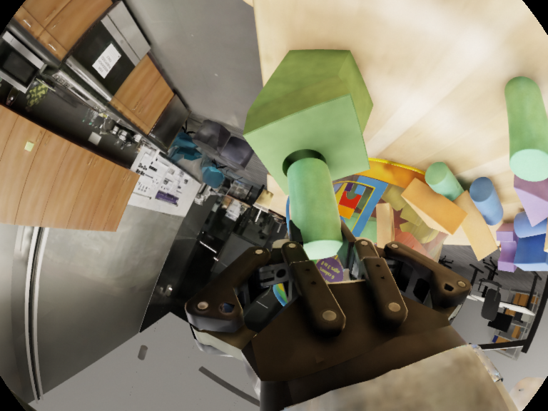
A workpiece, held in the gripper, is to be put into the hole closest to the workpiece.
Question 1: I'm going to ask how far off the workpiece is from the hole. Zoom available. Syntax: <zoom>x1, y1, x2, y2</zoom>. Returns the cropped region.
<zoom>240, 100, 400, 260</zoom>
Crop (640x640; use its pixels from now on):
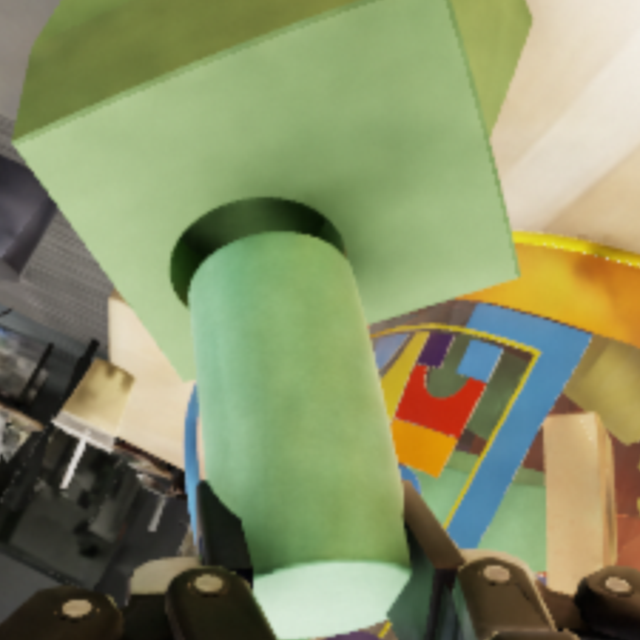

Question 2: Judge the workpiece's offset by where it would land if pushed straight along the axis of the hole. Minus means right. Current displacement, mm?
-2 mm

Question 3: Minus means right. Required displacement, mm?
2 mm

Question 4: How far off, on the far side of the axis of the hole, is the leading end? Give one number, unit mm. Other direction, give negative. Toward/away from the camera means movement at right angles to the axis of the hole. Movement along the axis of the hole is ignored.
2

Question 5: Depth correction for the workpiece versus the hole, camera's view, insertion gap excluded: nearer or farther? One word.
nearer

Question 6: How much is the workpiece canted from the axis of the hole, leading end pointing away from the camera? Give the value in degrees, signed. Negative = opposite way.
-5

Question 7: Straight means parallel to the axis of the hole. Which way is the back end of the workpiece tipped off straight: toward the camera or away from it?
The back end is tipped away from the camera.

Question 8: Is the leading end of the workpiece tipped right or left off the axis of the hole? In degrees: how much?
1 degree left

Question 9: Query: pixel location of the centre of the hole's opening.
(258, 268)

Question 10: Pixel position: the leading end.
(271, 289)

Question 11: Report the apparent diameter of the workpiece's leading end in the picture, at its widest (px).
166

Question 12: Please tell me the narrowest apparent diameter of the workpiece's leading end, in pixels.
112

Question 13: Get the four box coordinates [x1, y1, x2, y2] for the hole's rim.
[169, 197, 347, 331]

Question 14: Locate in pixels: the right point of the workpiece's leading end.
(354, 278)

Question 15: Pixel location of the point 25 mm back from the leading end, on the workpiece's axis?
(285, 381)

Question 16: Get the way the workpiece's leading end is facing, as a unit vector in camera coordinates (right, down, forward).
[-0.02, -0.83, 0.55]

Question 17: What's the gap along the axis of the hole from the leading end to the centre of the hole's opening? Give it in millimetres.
5 mm

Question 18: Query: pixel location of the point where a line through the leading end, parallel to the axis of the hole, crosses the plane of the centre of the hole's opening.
(269, 274)
